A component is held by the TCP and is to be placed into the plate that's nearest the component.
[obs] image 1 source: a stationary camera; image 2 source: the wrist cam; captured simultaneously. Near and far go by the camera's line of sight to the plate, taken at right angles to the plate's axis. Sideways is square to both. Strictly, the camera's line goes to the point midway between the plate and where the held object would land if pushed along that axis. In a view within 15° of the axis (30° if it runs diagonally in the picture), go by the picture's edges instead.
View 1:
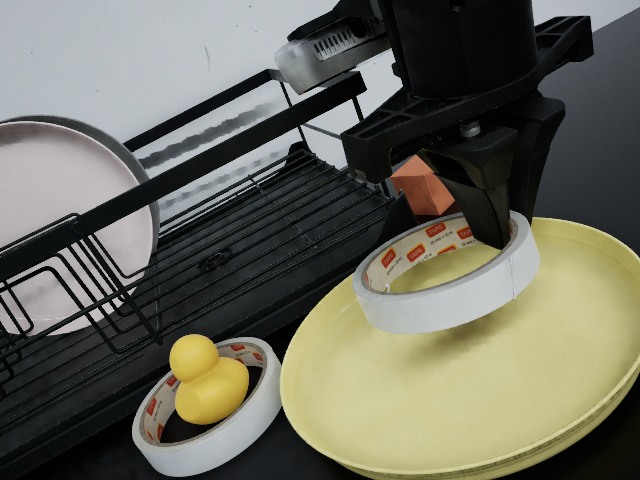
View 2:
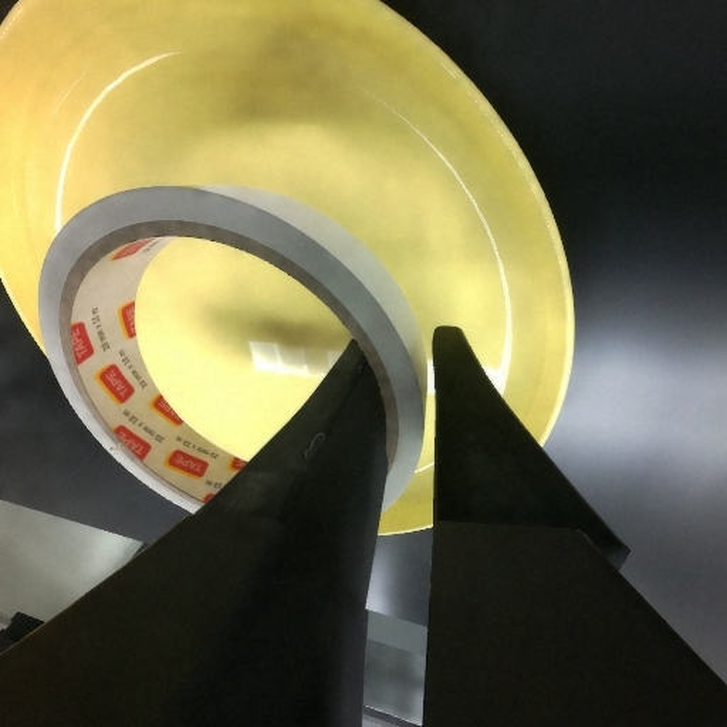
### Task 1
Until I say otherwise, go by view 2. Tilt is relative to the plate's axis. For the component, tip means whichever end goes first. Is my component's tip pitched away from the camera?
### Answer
Yes.

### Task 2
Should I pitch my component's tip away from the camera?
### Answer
No.

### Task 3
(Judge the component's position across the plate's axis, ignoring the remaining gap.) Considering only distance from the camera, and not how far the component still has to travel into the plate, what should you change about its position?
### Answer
Move it farther from the camera

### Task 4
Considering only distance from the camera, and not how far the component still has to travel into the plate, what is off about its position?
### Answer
It is too close to the camera

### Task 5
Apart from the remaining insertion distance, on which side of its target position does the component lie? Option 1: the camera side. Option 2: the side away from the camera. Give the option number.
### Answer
1

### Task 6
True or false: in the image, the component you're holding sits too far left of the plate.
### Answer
False

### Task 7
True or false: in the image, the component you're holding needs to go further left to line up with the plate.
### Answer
True
